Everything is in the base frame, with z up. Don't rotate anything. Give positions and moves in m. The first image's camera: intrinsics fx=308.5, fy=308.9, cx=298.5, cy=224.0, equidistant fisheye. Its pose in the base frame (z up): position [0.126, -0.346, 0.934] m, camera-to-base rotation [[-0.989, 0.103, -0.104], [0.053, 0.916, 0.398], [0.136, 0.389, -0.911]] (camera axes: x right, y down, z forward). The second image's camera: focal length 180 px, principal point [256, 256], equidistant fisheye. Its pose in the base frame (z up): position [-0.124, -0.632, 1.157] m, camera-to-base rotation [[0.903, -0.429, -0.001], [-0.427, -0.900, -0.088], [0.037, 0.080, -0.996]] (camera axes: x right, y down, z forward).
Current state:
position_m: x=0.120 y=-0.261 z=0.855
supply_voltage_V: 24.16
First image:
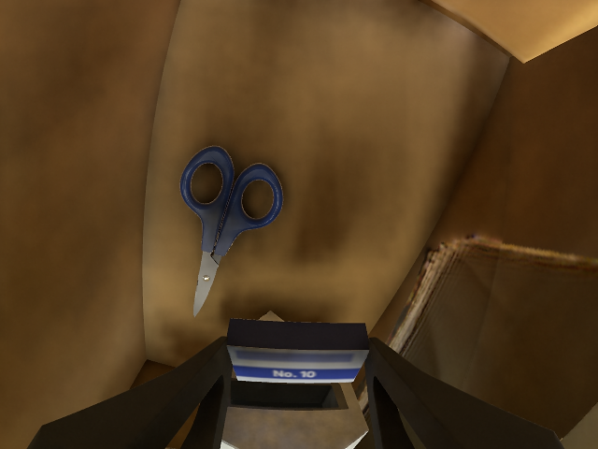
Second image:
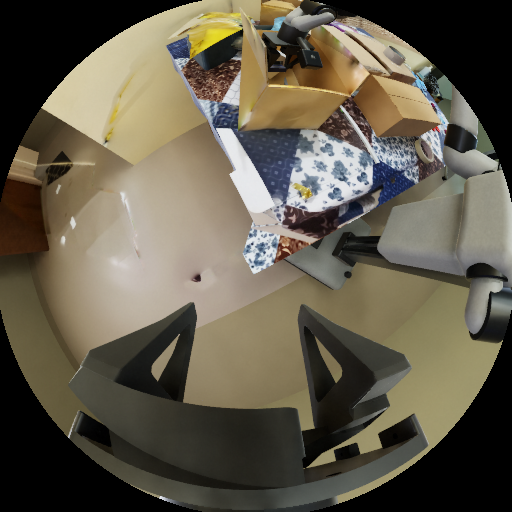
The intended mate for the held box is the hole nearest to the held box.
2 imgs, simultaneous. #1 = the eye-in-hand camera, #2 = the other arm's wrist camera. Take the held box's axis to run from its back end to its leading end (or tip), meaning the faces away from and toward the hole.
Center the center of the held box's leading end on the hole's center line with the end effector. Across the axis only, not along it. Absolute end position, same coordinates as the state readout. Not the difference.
x=0.120 y=-0.261 z=0.855
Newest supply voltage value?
24.16 V
